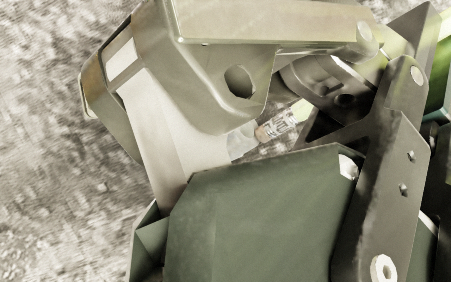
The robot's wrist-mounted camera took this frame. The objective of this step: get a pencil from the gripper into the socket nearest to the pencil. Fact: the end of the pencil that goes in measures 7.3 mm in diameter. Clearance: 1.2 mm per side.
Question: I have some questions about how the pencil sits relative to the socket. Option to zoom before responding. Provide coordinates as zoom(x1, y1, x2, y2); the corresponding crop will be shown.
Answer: zoom(220, 60, 320, 160)
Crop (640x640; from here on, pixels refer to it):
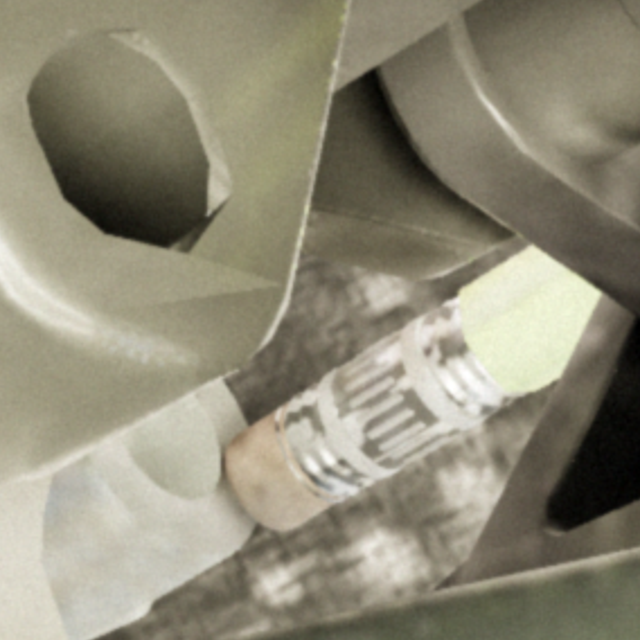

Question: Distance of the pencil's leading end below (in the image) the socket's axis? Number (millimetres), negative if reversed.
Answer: 6.0

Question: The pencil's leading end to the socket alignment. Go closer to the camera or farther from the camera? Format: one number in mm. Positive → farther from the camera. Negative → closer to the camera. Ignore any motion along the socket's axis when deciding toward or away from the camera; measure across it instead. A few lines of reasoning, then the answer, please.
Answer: Leading end at [258, 485], socket at [165, 428]
Gap along the axis ≈ 0.5 mm
Pushed straight in, it lands at [252, 488]
Its miss has a component of 42.4 px farther from the camera
Scale that way ≈ 8.84 px/mm
Offset = 42.4 / 8.84 = 4.8 mm
So: -4.8

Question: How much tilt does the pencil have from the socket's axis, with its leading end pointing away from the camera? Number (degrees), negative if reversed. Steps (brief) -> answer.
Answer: Leading end at [258, 485]
20 mm back along its center line: [505, 336]
If it were straight, that would be at [503, 336]
The difference has a component of 2.4 px farther from the camera
At about 7.94 px/mm, that's 2.4 / 7.94 = 0.3 mm
Its back end leans asin(0.3 / 20) = 1° that way, so its leading end points closer to the camera
So: -1
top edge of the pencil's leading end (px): [229, 438]
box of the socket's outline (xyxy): [108, 358, 221, 499]
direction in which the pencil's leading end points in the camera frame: [-0.69, 0.43, 0.58]
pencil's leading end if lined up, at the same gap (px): [171, 425]
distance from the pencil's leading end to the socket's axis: 7.7 mm
